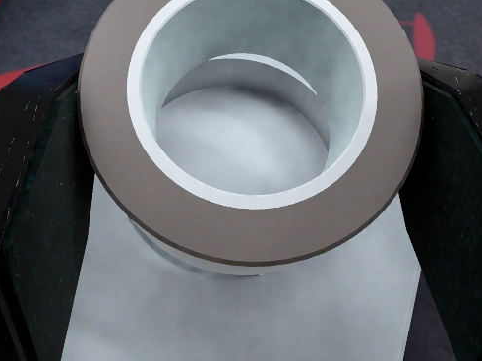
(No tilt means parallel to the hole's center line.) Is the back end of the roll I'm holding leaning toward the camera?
Yes.
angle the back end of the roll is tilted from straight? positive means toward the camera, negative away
+7°
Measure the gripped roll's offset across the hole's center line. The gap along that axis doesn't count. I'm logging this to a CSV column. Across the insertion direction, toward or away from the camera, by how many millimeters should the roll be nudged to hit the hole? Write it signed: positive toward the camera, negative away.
-6.6
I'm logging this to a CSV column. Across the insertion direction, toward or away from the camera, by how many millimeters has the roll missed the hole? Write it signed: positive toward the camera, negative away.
6.6
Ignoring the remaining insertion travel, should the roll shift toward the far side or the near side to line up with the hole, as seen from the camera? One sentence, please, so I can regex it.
It should shift toward the far side.
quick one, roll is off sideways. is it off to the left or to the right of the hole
to the right
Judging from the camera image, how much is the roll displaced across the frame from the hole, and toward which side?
1.7 mm toward the right
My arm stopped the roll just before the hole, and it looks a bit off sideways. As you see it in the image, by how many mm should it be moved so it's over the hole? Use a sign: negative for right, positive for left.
+1.7 mm
